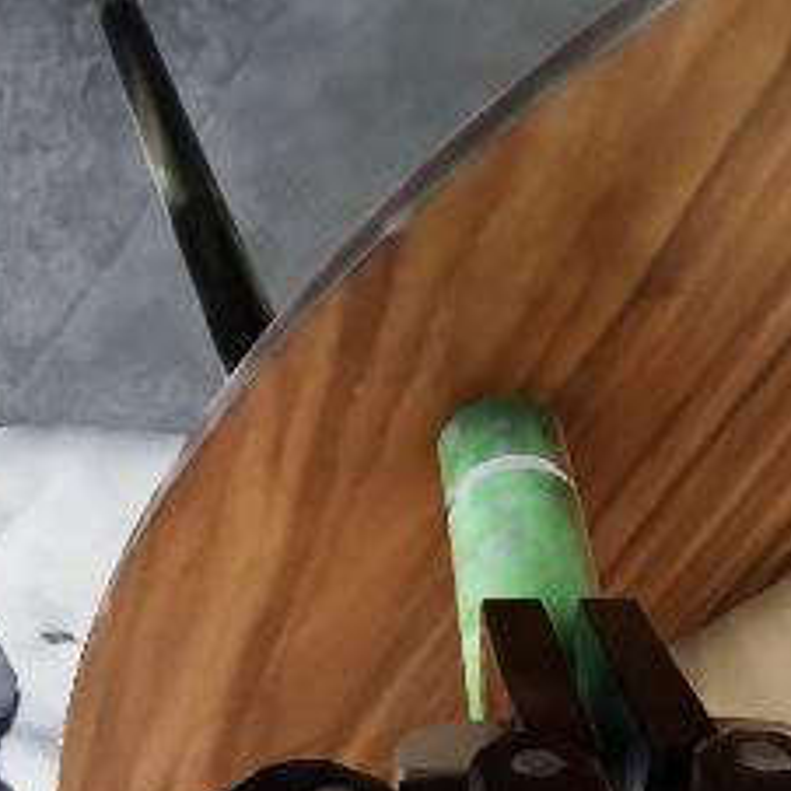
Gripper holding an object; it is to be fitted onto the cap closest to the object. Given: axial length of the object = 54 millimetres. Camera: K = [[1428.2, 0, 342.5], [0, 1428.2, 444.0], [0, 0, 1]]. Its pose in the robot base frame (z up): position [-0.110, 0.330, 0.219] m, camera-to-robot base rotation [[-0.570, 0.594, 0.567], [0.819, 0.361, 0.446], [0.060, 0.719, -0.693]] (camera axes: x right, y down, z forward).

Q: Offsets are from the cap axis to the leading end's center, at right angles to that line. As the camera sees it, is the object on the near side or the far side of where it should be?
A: the near side
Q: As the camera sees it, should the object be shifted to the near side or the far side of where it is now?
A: the far side
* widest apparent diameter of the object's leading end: 117 px
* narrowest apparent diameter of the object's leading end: 83 px
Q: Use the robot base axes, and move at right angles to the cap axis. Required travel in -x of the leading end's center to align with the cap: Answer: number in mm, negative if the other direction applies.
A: -1.1
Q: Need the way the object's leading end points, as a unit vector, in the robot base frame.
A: [0.04, 0.06, -1.00]
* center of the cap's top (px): (508, 482)
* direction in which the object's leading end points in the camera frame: [-0.04, -0.67, 0.74]
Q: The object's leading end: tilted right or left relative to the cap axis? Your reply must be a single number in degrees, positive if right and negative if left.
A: +1
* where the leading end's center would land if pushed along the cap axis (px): (507, 475)
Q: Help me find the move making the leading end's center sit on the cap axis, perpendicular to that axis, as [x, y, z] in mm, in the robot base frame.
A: [1.1, 1.1, 0.0]
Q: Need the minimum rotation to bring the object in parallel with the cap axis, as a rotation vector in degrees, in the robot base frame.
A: [-3, 2, 0]
